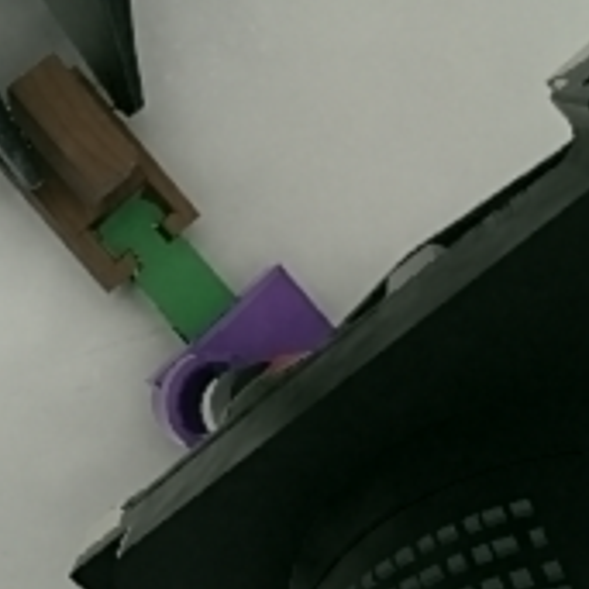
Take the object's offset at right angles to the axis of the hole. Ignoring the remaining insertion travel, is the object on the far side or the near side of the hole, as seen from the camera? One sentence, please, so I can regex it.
It is on the far side.
